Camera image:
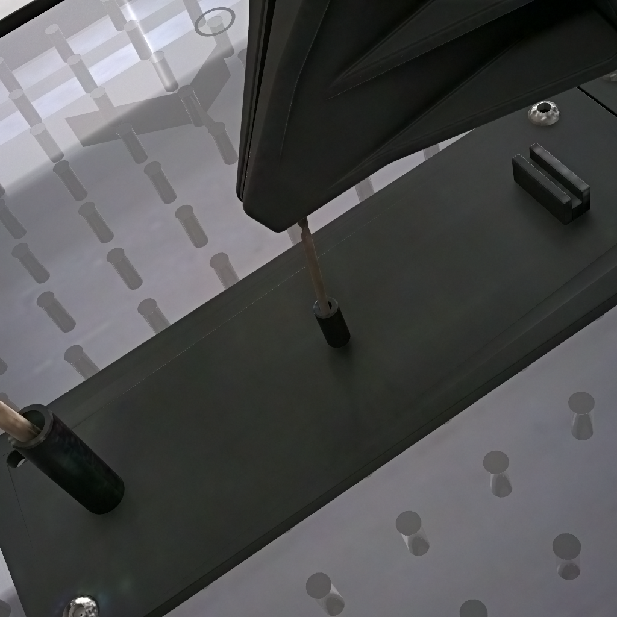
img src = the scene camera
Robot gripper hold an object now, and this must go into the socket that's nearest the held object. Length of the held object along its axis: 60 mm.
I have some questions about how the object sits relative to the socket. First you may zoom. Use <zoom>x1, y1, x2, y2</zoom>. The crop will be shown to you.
<zoom>270, 250, 370, 350</zoom>
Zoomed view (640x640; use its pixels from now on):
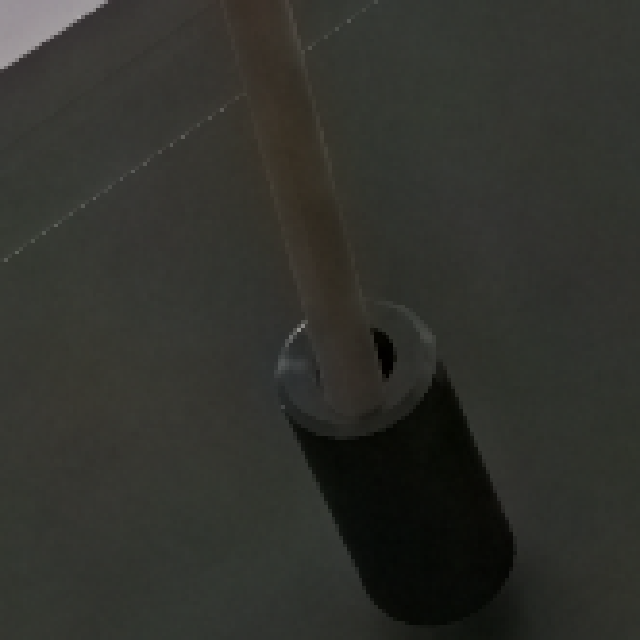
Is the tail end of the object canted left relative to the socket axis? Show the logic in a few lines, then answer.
Leading end at [356, 394]
20 mm back along its center line: [276, 81]
If it were straight, that would be at [223, 89]
The difference has a component of 51.9 px right
At about 28.09 px/mm, that's 51.9 / 28.09 = 1.8 mm
Its tail end leans asin(1.8 / 20) = 5° that way, so its leading end points left
Answer: No
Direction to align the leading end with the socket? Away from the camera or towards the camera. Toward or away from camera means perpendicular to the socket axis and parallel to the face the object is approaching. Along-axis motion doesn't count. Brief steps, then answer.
Leading end at [356, 394], socket at [353, 361]
Gap along the axis ≈ 0.8 mm
Pushed straight in, it lands at [361, 405]
Its miss has a component of 42.8 px towards the camera
Scale that way ≈ 20.86 px/mm
Offset = 42.8 / 20.86 = 2.1 mm
Answer: Away
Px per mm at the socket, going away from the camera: 20.7
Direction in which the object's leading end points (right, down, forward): [0.16, 0.56, 0.81]
